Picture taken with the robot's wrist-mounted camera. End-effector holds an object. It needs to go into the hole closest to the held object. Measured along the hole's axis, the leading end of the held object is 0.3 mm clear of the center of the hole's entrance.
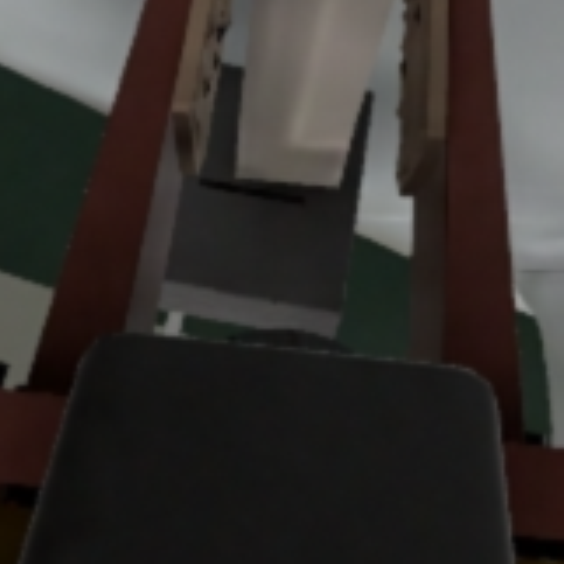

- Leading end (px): [287, 180]
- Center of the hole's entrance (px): [251, 191]
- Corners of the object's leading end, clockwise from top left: [237, 172], [339, 184], [338, 189], [236, 177]
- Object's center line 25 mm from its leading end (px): [293, 140]
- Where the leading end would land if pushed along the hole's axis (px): [287, 181]
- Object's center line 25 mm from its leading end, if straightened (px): [291, 144]
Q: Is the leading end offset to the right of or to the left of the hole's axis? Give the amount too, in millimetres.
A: 8.5 mm right
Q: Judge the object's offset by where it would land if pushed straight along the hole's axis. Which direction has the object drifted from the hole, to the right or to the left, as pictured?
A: It has drifted to the right.
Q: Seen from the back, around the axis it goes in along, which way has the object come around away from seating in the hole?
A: Counterclockwise
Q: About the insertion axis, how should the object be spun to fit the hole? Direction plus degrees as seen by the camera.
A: CW 4°
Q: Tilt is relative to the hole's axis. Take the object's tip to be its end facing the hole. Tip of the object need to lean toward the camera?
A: No
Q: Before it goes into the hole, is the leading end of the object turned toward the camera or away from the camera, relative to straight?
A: toward
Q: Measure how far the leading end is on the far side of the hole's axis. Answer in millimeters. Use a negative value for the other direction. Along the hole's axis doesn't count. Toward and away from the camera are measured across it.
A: +2.7
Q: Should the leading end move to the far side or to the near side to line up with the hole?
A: Near side
